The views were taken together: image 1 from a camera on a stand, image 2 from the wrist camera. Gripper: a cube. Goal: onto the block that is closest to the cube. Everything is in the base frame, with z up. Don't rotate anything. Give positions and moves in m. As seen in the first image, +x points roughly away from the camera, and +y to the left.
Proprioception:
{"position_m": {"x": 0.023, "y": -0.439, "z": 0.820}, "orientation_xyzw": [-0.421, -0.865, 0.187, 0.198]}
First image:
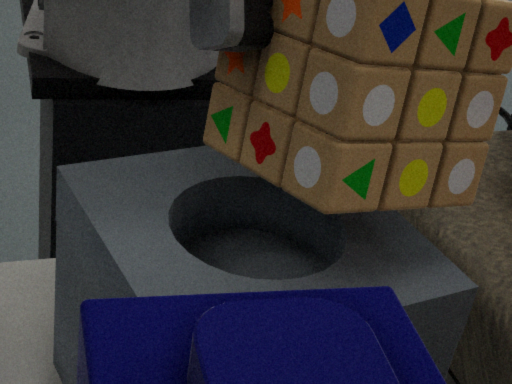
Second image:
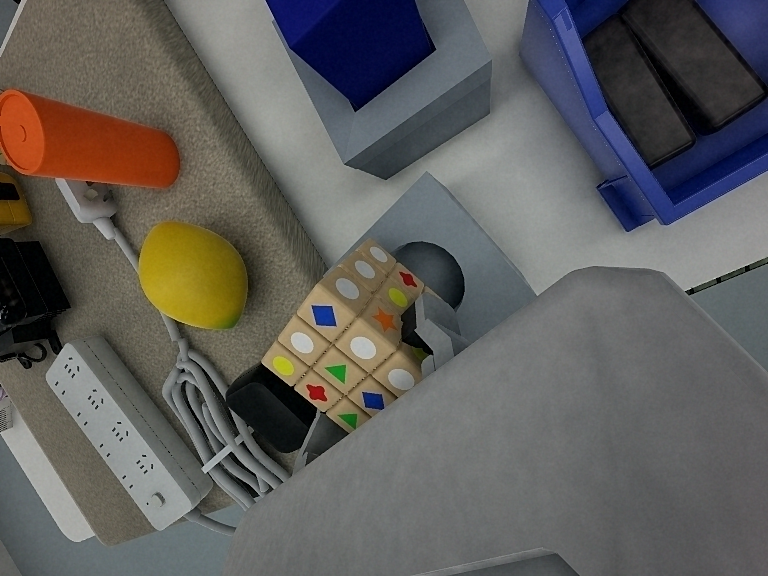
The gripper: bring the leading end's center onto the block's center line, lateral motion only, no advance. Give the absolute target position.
{"x": 0.018, "y": -0.419, "z": 0.820}
